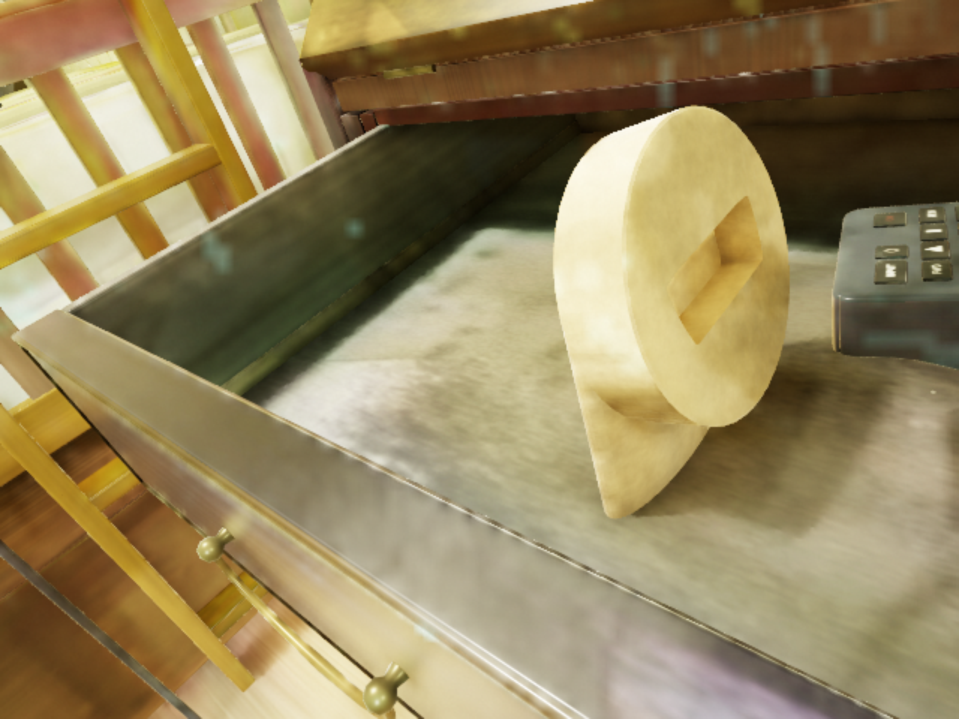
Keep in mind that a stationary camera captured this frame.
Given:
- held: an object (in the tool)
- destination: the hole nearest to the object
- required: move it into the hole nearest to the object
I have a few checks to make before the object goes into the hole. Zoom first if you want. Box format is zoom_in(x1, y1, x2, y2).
zoom_in(589, 160, 959, 530)
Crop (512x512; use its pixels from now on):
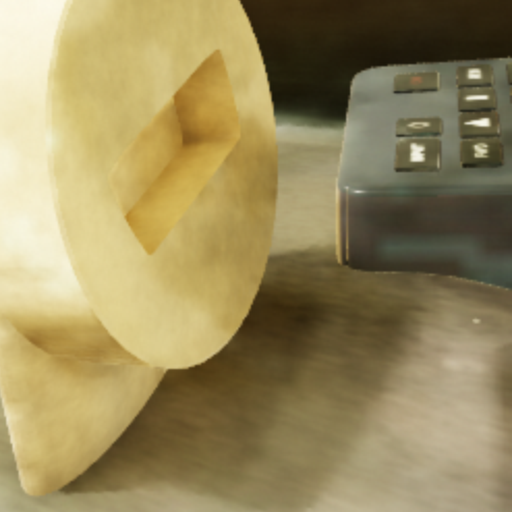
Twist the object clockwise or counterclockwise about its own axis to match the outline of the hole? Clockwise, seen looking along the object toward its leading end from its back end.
Counterclockwise
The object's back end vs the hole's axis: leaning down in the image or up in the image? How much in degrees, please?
5 deg down
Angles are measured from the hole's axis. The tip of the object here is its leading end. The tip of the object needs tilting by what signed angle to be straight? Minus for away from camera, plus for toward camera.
-16°
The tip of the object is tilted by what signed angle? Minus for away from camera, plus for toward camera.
+16°
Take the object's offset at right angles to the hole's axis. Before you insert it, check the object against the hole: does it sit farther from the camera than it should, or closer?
Farther
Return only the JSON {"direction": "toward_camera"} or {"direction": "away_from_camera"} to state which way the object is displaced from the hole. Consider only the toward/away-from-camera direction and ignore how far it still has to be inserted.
{"direction": "away_from_camera"}
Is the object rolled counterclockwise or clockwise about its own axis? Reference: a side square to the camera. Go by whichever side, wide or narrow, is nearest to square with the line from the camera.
Counterclockwise
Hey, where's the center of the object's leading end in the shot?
(343, 166)
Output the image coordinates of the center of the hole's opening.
(182, 149)
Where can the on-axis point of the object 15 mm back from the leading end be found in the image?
(438, 163)
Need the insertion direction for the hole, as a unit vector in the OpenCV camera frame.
[-0.64, 0.01, 0.77]
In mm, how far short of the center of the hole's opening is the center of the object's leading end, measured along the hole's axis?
28.6 mm
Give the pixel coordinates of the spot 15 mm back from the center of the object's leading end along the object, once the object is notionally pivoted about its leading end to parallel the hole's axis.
(435, 156)
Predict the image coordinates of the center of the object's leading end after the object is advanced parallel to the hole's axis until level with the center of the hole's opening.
(199, 180)
